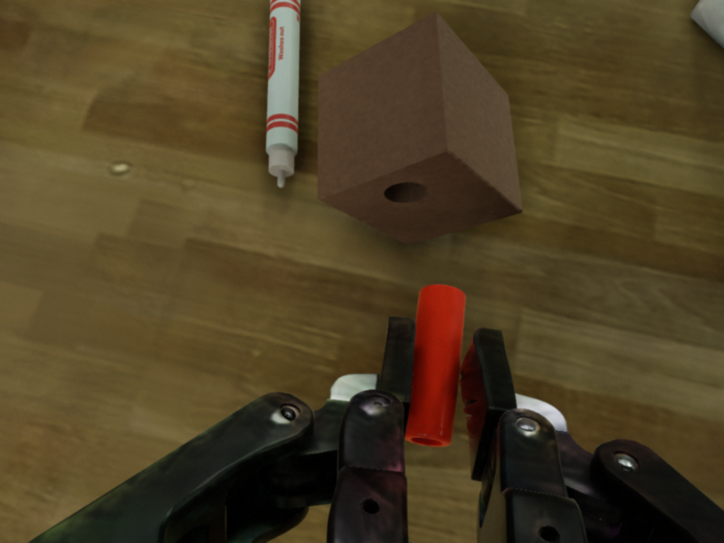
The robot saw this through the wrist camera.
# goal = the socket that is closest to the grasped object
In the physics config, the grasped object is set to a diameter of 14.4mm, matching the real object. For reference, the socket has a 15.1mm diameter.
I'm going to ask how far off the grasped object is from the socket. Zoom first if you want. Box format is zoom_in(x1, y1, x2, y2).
zoom_in(250, 103, 690, 543)
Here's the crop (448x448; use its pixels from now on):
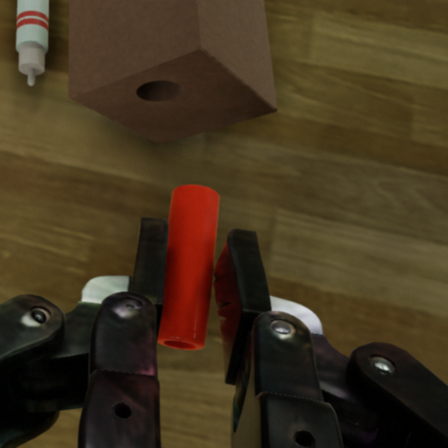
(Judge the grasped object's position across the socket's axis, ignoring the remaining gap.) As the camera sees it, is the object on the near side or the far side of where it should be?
the near side
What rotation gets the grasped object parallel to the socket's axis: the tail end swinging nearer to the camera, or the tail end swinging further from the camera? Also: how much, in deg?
10° further
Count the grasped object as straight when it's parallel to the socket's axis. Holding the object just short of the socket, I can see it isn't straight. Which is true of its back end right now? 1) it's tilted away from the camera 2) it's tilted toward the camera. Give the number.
2
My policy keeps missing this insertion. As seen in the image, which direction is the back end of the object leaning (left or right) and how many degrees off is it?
Left, 9 degrees
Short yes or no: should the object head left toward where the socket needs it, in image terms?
Yes
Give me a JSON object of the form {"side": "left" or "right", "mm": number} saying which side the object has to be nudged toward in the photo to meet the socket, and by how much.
{"side": "left", "mm": 9.6}
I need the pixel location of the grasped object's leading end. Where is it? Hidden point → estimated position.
(195,195)
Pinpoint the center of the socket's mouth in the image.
(158,91)
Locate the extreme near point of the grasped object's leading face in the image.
(196,184)
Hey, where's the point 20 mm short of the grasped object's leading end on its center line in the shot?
(189,257)
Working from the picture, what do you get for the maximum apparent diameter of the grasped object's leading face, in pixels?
48
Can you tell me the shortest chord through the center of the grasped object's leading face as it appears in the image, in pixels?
21
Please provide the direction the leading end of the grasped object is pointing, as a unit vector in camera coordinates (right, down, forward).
[0.16, -0.88, 0.45]
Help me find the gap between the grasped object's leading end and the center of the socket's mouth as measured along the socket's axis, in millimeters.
37.3
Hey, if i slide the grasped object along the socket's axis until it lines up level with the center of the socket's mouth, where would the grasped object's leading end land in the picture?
(187,85)
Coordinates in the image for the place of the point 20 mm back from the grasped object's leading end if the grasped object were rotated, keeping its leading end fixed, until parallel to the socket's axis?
(200,260)
